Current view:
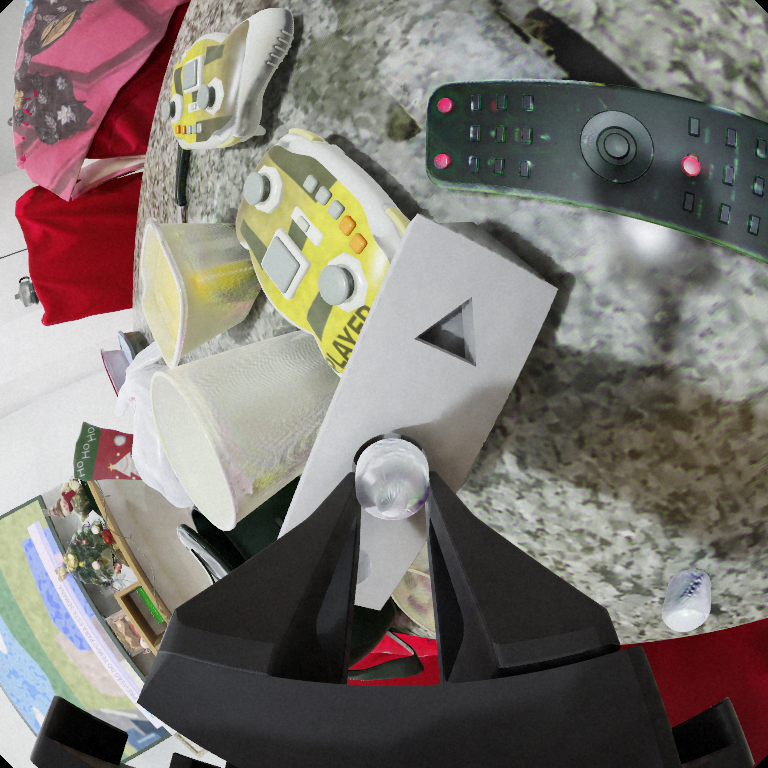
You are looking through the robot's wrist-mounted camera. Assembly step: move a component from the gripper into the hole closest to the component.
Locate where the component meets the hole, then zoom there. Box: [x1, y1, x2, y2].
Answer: [330, 370, 470, 510]
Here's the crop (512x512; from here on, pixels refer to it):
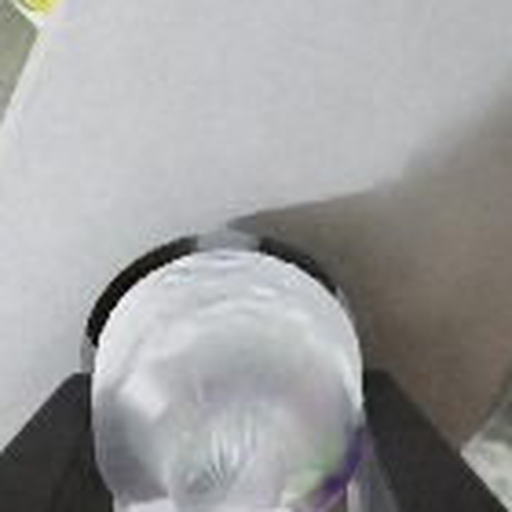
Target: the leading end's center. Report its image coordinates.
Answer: (228, 364)
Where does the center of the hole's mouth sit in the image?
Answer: (220, 359)
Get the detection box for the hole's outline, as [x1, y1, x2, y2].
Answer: [81, 232, 357, 474]
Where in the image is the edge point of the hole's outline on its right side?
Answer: (357, 333)
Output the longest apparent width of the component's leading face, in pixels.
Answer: 261 px
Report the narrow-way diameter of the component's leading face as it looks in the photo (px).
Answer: 226 px
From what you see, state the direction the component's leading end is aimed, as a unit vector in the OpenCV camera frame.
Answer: [0.03, -0.26, 0.96]
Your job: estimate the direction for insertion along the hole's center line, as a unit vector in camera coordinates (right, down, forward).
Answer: [-0.07, -0.27, 0.96]
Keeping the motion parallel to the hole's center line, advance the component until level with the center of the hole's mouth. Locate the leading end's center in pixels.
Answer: (222, 333)
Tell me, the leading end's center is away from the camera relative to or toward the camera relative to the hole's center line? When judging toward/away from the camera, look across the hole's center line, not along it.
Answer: Toward
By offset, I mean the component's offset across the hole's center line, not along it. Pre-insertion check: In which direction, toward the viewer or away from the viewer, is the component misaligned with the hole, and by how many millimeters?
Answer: Toward the viewer, 2.7 mm
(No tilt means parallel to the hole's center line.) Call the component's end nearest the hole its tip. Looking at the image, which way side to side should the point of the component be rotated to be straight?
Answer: Left
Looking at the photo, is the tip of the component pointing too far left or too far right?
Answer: It's pointing too far right.
